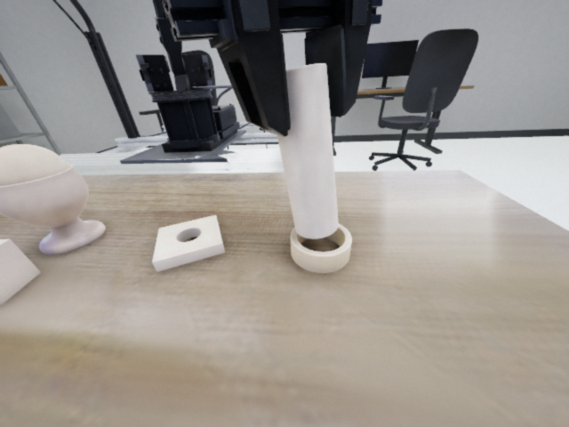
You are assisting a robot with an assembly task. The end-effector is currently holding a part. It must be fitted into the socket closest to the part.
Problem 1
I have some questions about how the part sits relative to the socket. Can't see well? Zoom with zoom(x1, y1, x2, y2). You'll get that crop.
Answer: zoom(190, 10, 490, 310)
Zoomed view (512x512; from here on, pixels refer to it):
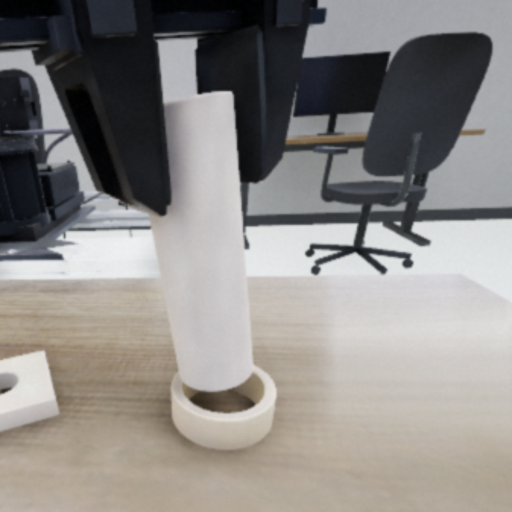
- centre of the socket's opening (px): [222, 384]
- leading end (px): [215, 369]
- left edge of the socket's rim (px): [181, 381]
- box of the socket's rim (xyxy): [181, 361, 265, 412]
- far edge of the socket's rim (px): [223, 361]
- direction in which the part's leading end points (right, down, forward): [0.19, 0.86, 0.48]
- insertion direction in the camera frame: [0.05, 0.85, 0.52]
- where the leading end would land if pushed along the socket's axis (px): [215, 378]
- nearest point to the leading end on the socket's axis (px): [223, 375]

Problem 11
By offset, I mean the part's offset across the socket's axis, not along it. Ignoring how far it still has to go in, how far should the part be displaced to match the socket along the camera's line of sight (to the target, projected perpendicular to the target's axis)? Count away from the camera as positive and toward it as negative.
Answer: -4 mm

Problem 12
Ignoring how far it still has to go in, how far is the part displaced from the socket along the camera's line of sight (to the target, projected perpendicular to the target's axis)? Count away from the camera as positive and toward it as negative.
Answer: +4 mm

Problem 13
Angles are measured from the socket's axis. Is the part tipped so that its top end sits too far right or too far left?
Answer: left

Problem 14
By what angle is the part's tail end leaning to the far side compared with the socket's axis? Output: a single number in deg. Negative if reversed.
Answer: 1

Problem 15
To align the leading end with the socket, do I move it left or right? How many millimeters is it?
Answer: 3 mm right
